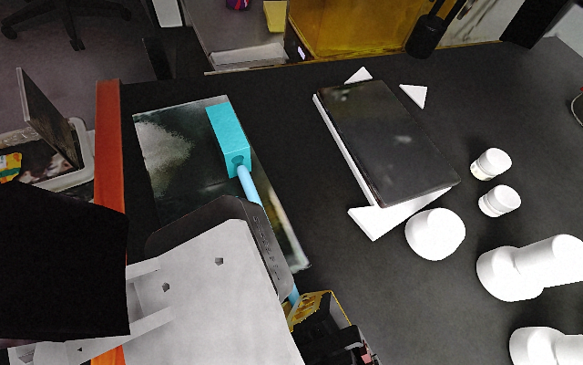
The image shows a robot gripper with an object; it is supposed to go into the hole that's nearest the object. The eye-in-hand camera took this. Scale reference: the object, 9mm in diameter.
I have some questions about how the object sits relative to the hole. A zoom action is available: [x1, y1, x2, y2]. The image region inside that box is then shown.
[190, 130, 290, 230]
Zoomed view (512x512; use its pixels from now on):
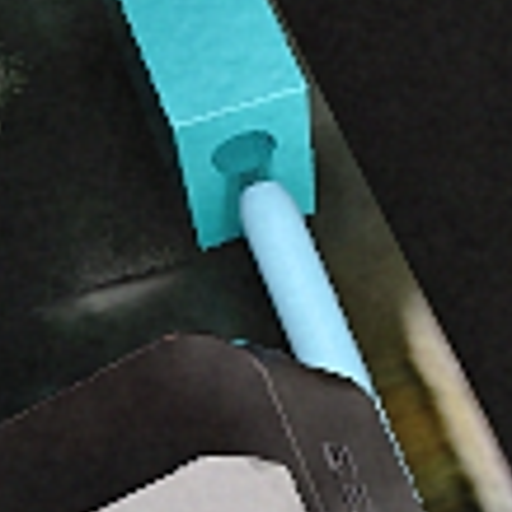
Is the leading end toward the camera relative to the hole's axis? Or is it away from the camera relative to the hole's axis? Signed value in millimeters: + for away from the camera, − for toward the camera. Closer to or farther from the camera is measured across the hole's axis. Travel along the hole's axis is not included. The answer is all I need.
2.3
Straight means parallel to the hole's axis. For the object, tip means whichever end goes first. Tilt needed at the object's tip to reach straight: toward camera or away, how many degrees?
Away, 7°
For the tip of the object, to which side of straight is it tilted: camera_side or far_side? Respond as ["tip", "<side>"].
["tip", "camera_side"]
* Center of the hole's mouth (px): [244, 152]
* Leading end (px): [260, 193]
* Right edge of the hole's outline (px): [276, 139]
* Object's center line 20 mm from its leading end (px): [305, 303]
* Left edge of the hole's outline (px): [212, 165]
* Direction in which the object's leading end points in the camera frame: [-0.40, -0.86, 0.31]
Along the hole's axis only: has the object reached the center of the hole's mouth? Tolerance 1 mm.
No
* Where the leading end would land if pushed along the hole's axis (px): [245, 160]
